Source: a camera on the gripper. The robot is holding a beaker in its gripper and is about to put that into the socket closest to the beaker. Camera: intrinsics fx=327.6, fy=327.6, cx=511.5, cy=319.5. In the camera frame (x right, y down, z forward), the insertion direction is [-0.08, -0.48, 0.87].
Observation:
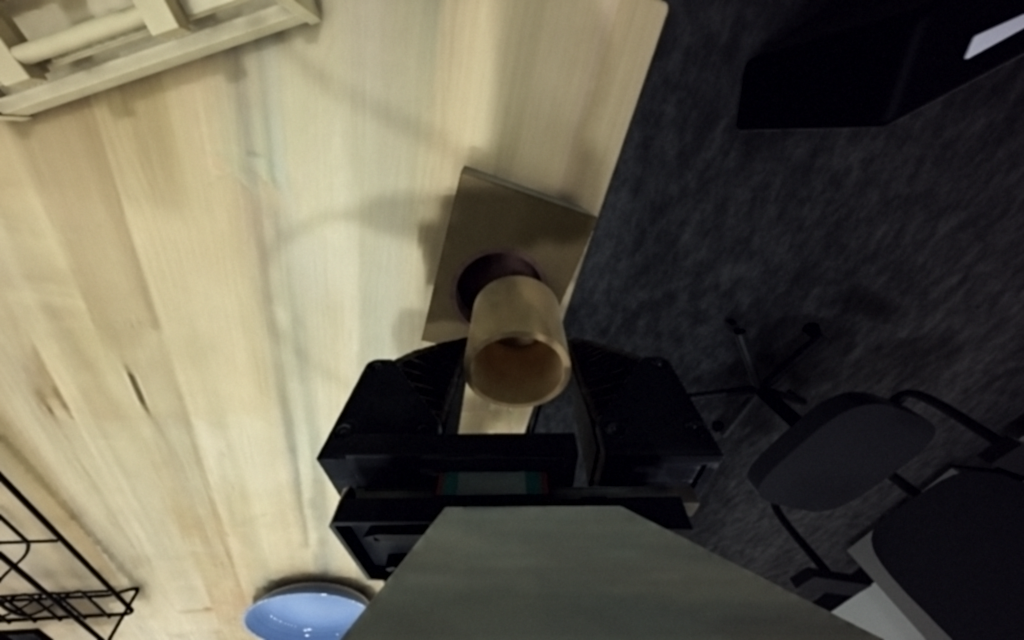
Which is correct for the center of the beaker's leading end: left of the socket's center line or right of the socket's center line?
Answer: Right

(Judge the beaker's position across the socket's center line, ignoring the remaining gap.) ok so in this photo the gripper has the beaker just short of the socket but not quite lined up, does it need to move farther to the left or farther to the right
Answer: farther to the left

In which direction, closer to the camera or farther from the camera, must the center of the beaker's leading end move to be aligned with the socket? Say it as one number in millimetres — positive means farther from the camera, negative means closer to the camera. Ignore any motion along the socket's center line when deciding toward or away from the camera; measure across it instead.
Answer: -12.5

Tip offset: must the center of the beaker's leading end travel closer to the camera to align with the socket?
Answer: Yes

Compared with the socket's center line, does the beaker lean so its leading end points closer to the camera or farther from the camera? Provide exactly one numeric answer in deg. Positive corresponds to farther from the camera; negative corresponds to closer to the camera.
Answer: -6

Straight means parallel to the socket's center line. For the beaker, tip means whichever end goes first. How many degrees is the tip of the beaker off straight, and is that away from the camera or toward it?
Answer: 6°, toward the camera

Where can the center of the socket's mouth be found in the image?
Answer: (500, 295)

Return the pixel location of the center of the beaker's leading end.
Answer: (516, 313)

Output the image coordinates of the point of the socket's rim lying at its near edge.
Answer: (492, 253)

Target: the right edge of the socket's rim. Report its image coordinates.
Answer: (543, 288)

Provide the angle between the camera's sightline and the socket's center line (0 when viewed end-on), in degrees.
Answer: 25°

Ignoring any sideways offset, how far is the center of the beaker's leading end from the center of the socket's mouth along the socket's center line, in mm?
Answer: 4.9 mm

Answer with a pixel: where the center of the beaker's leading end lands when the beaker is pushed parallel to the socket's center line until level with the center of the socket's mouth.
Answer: (515, 309)

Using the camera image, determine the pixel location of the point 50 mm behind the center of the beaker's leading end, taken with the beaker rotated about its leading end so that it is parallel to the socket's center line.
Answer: (524, 356)
